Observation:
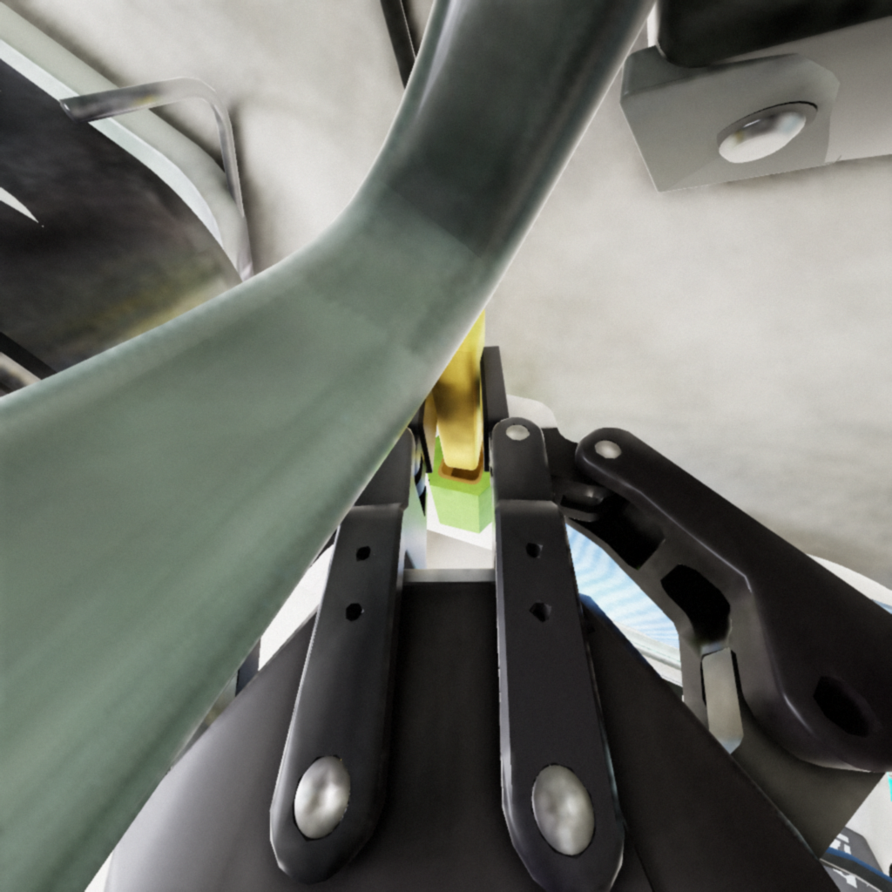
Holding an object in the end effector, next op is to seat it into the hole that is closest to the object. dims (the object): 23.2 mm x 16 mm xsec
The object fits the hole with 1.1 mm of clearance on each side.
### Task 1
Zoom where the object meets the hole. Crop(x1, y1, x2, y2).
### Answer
crop(340, 290, 590, 540)
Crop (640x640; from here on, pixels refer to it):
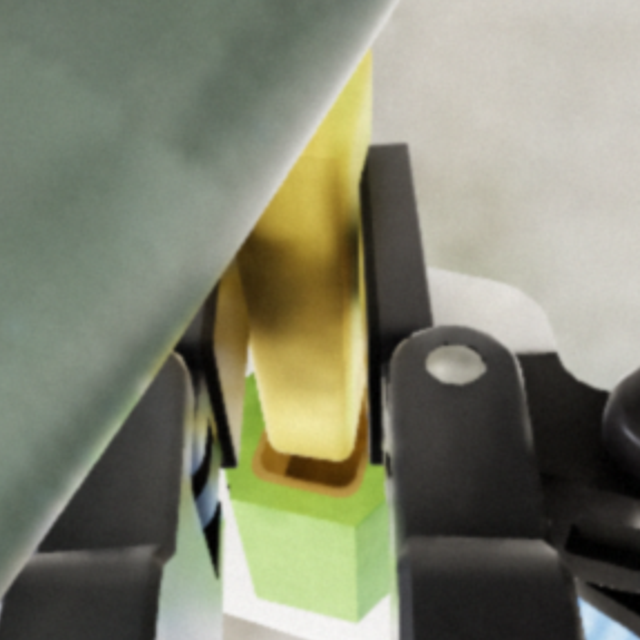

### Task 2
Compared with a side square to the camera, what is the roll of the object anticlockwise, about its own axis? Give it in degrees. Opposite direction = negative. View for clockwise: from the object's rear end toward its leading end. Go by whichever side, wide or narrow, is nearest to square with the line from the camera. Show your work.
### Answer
Across its leading end, its midline runs from x=280, y=404 to x=358, y=414
Square to the camera, that would run from x=280, y=412 to x=358, y=405
So it's rolled about 14° clockwise
Answer: -14

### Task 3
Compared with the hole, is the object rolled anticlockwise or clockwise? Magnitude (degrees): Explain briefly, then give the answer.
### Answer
Across its leading end, its midline runs from x=280, y=404 to x=358, y=414
Matched to the hole, that would run from x=281, y=401 to x=357, y=417
So it's rolled about 5° anticlockwise
Answer: anticlockwise, 5°

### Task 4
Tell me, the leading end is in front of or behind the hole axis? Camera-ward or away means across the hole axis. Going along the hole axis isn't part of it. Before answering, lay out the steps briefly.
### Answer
Leading end at x=319, y=409, hole at x=320, y=425
Gap along the axis ≈ 1.2 mm
Pushed straight in, it lands at x=319, y=412
Its miss has a component of 13.0 px away from the viewer
Scale that way ≈ 4.19 px/mm
Offset = 13.0 / 4.19 = 3.1 mm
Answer: behind

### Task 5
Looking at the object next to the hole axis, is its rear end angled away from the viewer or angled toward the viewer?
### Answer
toward

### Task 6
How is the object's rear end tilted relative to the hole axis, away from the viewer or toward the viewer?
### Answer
toward

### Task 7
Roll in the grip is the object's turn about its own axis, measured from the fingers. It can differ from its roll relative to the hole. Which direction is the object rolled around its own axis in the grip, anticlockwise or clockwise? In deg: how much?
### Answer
clockwise, 11°

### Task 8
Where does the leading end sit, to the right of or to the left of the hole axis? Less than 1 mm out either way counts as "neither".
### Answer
neither

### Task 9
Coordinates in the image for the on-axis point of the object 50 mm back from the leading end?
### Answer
x=303, y=229

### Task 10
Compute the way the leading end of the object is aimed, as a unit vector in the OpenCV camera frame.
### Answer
[0.09, 0.51, 0.86]

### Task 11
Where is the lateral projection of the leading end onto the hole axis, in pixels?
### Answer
x=320, y=422
